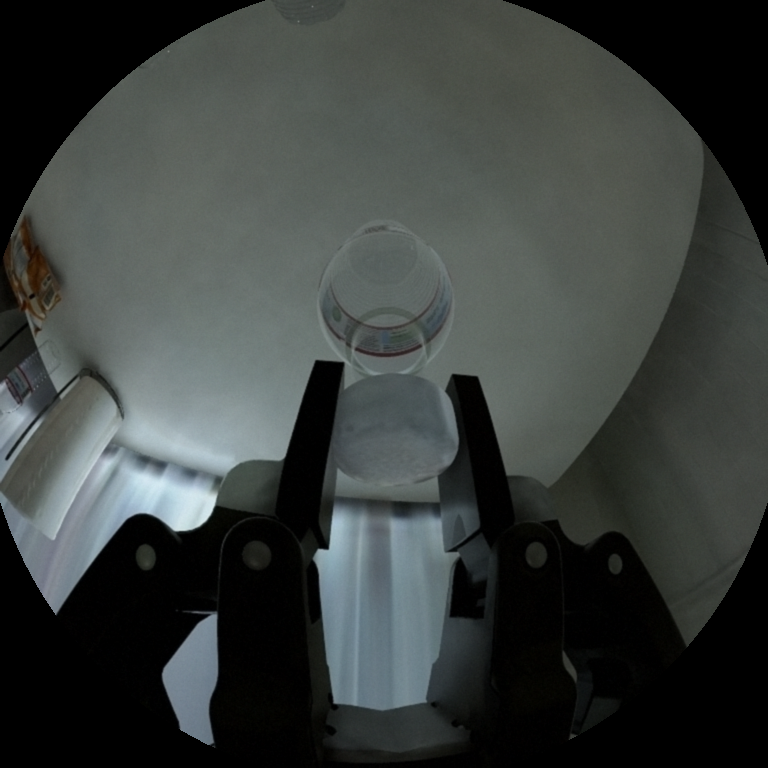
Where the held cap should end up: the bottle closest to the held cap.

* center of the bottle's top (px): (389, 365)
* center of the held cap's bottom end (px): (393, 418)
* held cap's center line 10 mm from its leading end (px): (393, 453)
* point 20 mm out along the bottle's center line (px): (391, 412)
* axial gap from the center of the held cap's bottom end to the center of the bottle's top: 20.2 mm
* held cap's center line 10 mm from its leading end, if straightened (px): (394, 451)

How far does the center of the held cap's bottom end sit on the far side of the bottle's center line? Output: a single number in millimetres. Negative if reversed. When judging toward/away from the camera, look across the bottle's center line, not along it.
1.6

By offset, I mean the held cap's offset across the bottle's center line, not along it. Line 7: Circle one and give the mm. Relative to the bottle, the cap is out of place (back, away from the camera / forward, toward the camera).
Back, away from the camera, 1.6 mm

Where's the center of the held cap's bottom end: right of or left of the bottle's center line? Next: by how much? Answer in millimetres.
right, 0.3 mm

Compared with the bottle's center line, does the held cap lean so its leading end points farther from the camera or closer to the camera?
closer

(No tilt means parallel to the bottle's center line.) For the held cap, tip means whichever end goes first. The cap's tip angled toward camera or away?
toward
